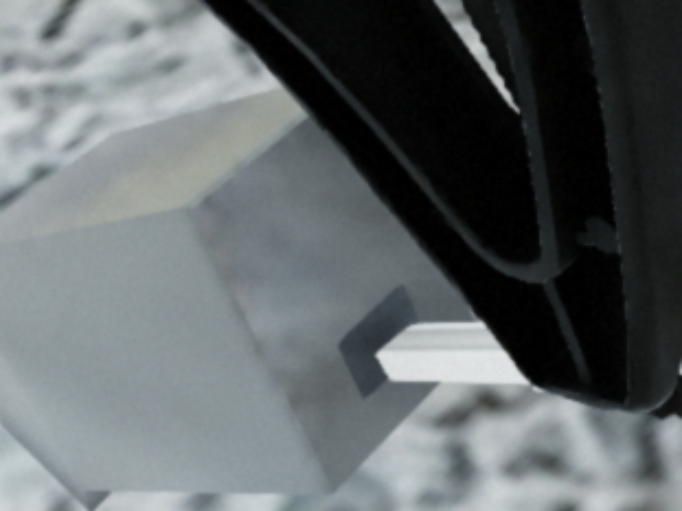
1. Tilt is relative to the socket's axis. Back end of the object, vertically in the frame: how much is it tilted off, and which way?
2°, down

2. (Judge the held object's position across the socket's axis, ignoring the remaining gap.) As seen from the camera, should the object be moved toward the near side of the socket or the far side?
near

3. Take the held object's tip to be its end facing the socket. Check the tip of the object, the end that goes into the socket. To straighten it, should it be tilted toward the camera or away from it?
Toward the camera

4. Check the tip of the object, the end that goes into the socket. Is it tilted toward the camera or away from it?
Away from it

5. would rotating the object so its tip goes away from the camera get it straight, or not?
no

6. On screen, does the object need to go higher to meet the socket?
Yes
